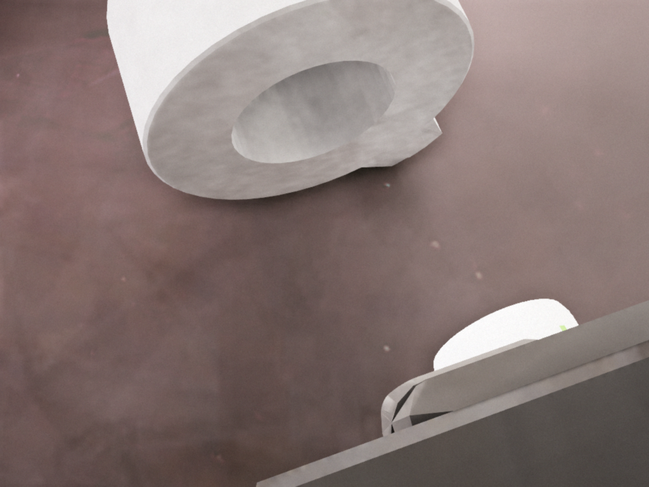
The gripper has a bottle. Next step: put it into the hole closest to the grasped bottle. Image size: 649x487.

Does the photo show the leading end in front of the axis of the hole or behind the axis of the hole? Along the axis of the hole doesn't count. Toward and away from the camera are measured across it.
behind

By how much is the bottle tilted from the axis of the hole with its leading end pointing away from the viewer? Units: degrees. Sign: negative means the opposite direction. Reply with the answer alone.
15

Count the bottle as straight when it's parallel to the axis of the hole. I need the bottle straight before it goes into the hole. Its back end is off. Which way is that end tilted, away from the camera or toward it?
Toward the camera.
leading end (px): (496, 335)
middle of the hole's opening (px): (314, 117)
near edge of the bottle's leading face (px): (488, 310)
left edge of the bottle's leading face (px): (432, 364)
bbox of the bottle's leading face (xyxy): [431, 295, 561, 371]
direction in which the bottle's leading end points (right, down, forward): [-0.32, -0.78, 0.54]

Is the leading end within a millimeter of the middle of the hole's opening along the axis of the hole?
no
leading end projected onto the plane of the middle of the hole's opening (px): (402, 123)
